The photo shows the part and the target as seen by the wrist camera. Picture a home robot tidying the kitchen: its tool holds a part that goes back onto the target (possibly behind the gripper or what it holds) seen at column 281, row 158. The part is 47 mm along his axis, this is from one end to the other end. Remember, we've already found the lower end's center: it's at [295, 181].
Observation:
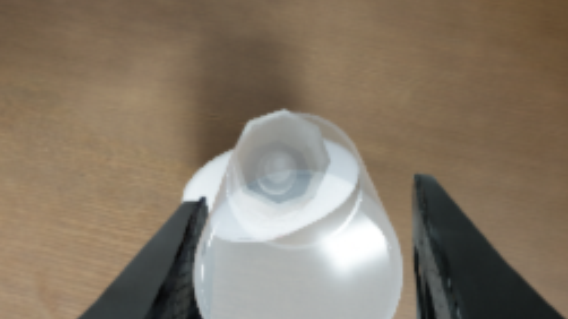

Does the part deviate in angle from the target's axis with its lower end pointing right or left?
right
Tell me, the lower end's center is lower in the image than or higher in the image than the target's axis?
lower
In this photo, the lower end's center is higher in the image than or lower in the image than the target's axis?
lower
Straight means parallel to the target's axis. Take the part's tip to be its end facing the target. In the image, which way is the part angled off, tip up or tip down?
Tip up
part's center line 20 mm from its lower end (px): [296, 212]
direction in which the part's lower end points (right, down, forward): [-0.03, -0.03, 1.00]
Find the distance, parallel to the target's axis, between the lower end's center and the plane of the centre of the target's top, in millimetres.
Can't tell exactly when looking along the axis: probably 8 to 23 mm. A look from the side would help.
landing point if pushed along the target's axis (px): [290, 189]
